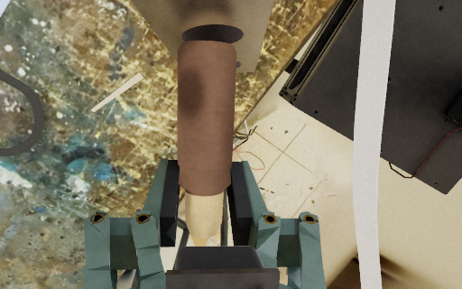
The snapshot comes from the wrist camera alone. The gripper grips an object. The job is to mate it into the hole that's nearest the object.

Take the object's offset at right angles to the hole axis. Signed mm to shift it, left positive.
-3.2 mm
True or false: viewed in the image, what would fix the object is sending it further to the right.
True
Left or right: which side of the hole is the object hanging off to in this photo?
left
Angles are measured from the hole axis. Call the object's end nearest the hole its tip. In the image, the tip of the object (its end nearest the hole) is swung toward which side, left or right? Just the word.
right
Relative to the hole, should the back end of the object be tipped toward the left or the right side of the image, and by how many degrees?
Toward the right side, 5 degrees
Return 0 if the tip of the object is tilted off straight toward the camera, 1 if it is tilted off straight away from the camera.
0
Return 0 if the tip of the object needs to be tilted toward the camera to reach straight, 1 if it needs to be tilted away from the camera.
1
